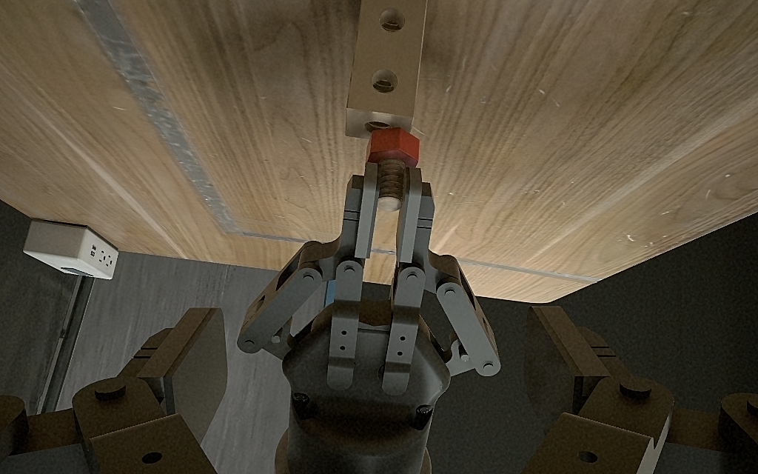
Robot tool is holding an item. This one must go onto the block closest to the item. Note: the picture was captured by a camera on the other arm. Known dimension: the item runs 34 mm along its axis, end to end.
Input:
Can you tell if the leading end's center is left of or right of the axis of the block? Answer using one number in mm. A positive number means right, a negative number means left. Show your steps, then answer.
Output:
Leading end at (393, 142), block at (378, 128)
Gap along the axis ≈ 4.2 mm
Pushed straight on, it lands at (394, 134)
Its miss has a component of 16.7 px right
Scale that way ≈ 2.19 px/mm
Offset = 16.7 / 2.19 = 7.6 mm
Final answer: +7.6

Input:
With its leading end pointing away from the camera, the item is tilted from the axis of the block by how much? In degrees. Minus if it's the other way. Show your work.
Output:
If it were straight, the item would be seen about 67° from end-on
It's seen about 53° from end-on
Its rear end leans 67 - 53 = 14° towards the camera, so its leading end points away from the camera
Final answer: +14

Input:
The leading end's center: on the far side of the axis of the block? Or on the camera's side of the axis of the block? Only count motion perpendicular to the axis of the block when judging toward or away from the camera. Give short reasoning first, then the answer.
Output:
Leading end at (393, 142), block at (378, 128)
Gap along the axis ≈ 4.2 mm
Pushed straight on, it lands at (394, 134)
Its miss has a component of 4.4 px away from the camera
Scale that way ≈ 0.9 px/mm
Offset = 4.4 / 0.9 = 4.9 mm
Final answer: Far side
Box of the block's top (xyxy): [344, 109, 414, 145]
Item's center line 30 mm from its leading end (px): (389, 198)
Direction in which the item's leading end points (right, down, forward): [0.07, -0.88, 0.47]
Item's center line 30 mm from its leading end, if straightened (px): (385, 205)
